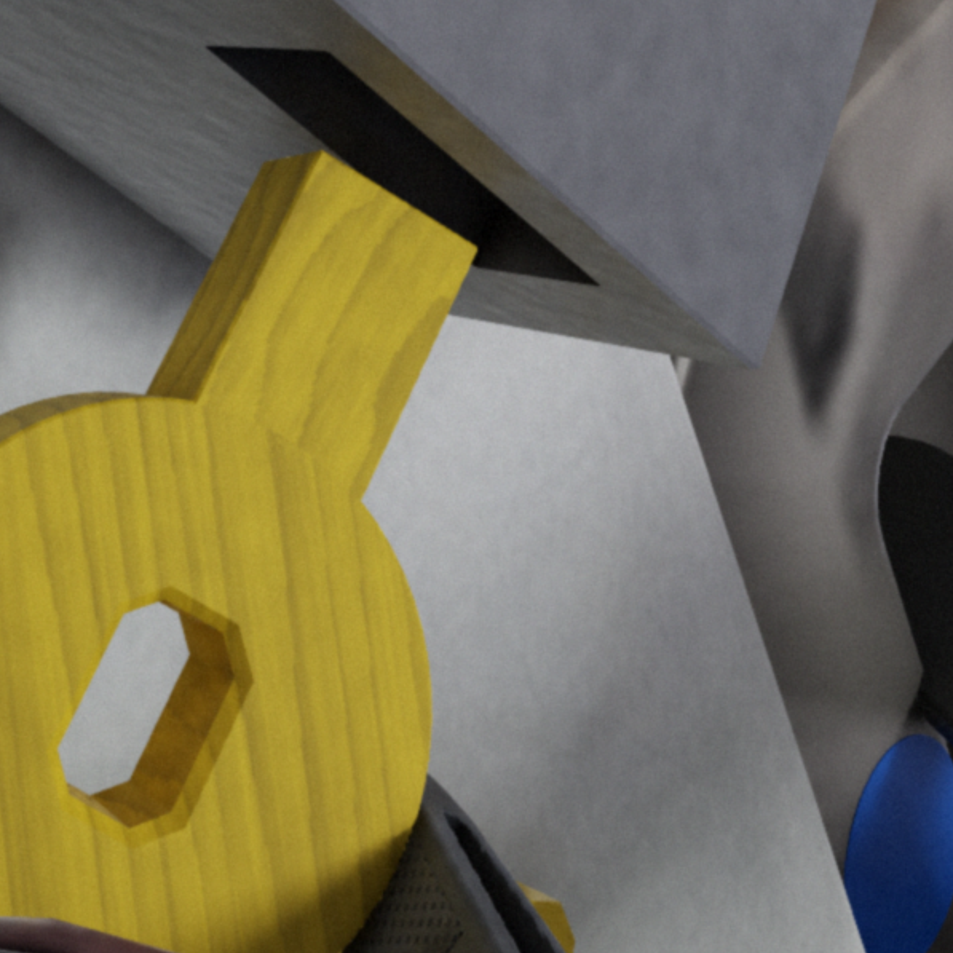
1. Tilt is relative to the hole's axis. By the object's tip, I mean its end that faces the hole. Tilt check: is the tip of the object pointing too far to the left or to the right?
right
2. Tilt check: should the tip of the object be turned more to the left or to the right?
left
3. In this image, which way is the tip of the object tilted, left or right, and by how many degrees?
Right, 4 degrees
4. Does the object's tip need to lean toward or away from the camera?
It needs to lean away from the camera.
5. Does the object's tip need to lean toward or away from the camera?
It needs to lean away from the camera.
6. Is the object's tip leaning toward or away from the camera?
It's leaning toward the camera.
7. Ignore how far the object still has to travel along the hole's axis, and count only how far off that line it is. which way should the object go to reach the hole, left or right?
right
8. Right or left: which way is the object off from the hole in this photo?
It's off to the left.
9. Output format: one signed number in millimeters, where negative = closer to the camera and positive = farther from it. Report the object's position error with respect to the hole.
3.1
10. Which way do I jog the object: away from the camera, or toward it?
toward
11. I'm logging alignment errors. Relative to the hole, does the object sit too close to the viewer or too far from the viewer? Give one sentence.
It sits too far from the viewer.
